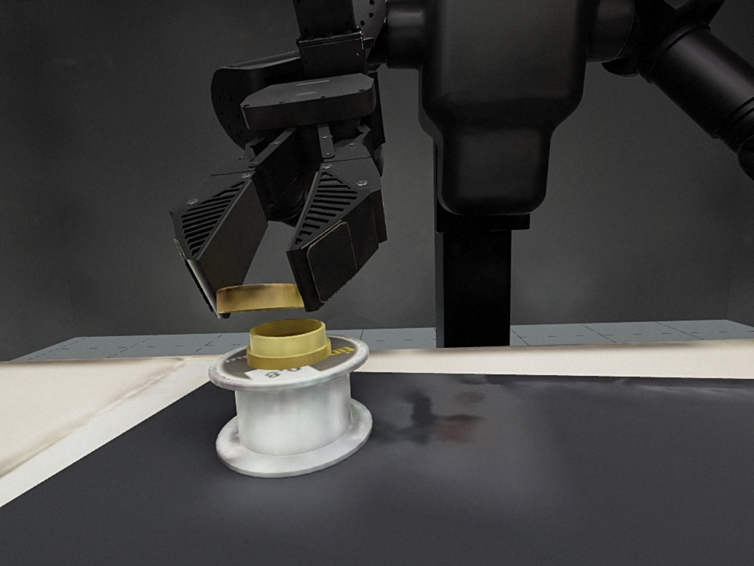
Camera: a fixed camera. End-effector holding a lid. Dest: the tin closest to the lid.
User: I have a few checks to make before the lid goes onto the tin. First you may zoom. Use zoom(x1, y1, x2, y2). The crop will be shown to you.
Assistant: zoom(120, 190, 350, 420)
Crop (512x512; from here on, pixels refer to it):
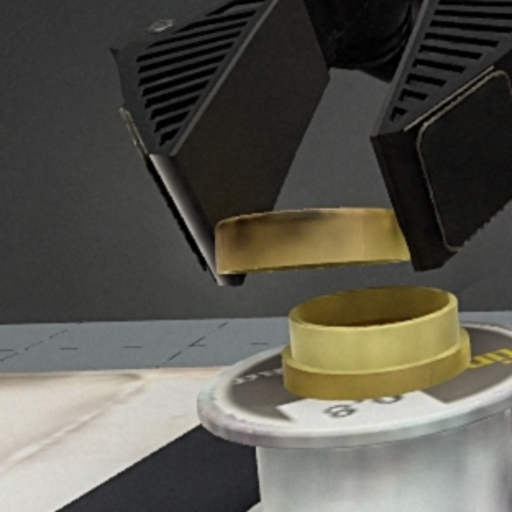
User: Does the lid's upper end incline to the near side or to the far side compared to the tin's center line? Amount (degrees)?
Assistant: 13 degrees to the far side
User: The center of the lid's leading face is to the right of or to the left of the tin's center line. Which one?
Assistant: Left
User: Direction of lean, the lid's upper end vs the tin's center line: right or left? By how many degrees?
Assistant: 1 degree right
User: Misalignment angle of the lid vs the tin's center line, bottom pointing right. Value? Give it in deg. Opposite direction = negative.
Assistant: -1
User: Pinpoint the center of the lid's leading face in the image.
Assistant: (317, 266)
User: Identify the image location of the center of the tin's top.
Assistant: (374, 305)
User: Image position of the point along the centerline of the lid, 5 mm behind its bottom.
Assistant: (315, 235)
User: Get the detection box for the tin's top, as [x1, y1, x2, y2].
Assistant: [289, 285, 456, 329]
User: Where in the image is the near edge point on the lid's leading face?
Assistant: (314, 263)
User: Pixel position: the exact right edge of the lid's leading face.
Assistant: (411, 259)
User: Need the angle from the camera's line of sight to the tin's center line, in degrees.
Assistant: 76
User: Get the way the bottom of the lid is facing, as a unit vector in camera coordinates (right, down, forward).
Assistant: [0.08, 0.99, -0.07]
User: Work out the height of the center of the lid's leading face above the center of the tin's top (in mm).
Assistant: 7
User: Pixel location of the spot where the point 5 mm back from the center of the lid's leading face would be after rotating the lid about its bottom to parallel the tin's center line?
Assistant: (314, 235)
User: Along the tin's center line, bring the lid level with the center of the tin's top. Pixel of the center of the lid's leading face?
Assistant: (321, 309)
